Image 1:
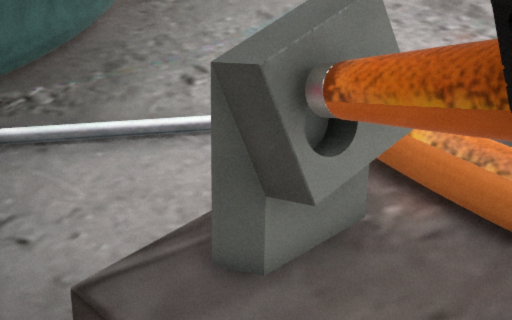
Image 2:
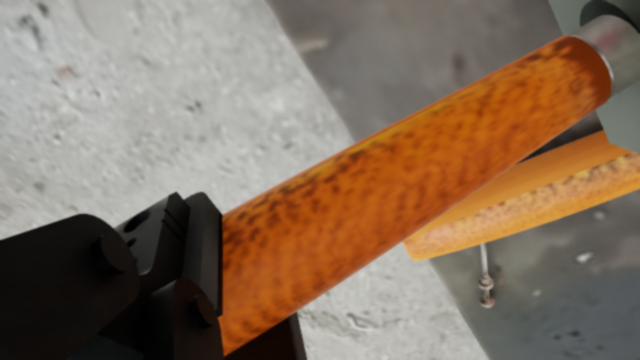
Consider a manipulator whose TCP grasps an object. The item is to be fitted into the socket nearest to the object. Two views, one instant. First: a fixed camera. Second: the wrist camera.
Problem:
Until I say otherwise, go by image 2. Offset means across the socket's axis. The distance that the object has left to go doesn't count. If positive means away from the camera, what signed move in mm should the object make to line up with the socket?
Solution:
+13 mm
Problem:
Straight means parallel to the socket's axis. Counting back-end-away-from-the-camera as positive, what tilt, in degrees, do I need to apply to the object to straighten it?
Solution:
5 degrees
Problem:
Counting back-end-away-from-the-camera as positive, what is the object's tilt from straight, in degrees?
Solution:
-5 degrees
